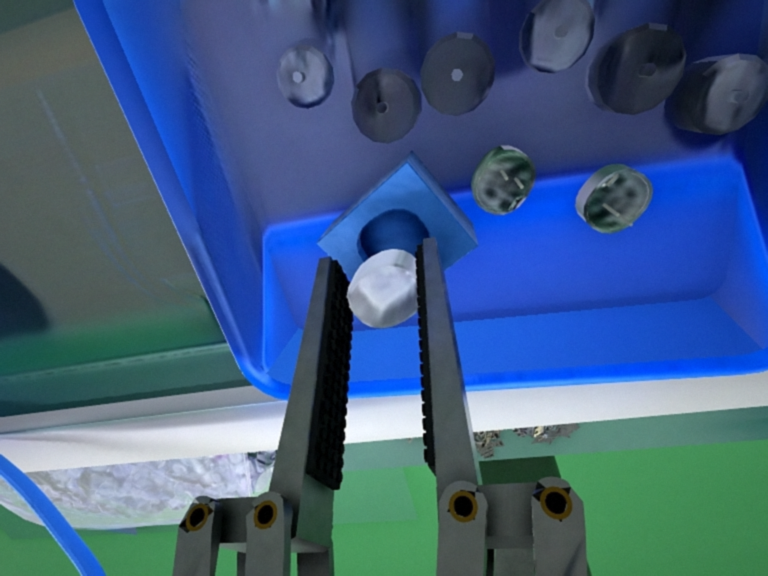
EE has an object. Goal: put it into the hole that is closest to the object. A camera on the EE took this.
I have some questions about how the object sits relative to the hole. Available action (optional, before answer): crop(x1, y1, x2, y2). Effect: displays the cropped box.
crop(300, 150, 460, 310)
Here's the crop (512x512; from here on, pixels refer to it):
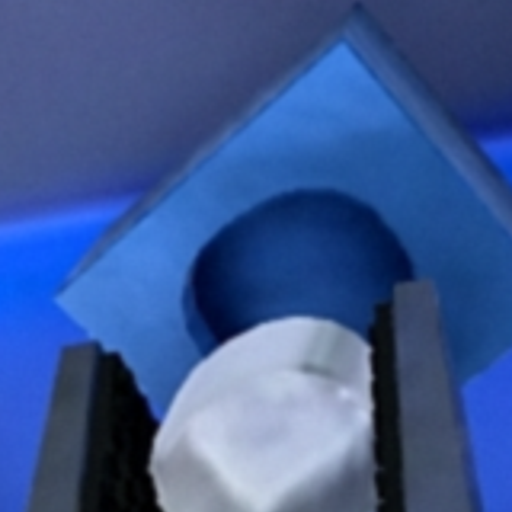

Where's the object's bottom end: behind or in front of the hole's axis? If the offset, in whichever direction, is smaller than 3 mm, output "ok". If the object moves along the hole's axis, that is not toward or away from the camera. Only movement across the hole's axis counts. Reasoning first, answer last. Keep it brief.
Leading end at [286, 417], hole at [296, 298]
Gap along the axis ≈ 14.7 mm
Pushed straight in, it lands at [298, 371]
Its miss has a component of 70.0 px away from the viewer
Scale that way ≈ 7.18 px/mm
Offset = 70.0 / 7.18 = 9.7 mm
So: behind

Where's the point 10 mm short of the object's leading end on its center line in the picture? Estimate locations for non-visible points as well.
[276, 454]

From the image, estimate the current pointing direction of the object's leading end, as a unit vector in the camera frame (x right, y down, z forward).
[0.13, -0.43, 0.89]

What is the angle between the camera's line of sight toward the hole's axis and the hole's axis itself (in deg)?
20 deg

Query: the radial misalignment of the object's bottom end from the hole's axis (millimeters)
10.1 mm
